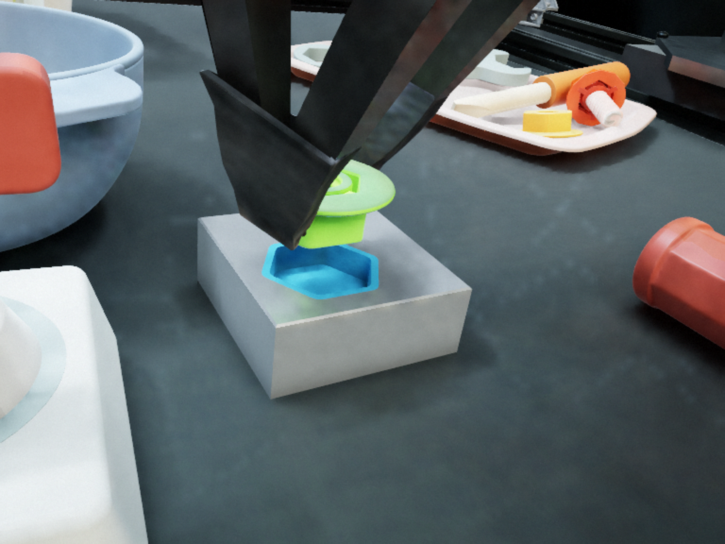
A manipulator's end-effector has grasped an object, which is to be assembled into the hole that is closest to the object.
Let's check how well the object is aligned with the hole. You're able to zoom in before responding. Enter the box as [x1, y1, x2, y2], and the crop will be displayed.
[190, 110, 420, 340]
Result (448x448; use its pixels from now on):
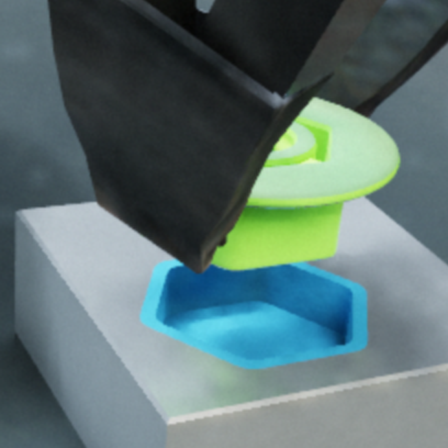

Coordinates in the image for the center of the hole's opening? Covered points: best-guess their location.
[257, 303]

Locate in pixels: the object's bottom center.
[240, 223]

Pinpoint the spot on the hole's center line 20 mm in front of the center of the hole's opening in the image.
[273, 160]

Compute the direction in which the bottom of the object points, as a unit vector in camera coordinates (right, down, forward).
[-0.12, 0.87, 0.47]

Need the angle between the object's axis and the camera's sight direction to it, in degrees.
65°

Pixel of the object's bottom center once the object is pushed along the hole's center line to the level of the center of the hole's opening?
[232, 303]

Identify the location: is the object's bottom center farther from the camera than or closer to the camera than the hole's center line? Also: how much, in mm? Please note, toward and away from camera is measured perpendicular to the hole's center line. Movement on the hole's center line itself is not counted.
Closer, 0.6 mm

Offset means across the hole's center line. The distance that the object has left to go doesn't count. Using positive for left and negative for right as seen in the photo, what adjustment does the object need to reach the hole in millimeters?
-3.2 mm

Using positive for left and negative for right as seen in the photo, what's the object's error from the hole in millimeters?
+3.2 mm
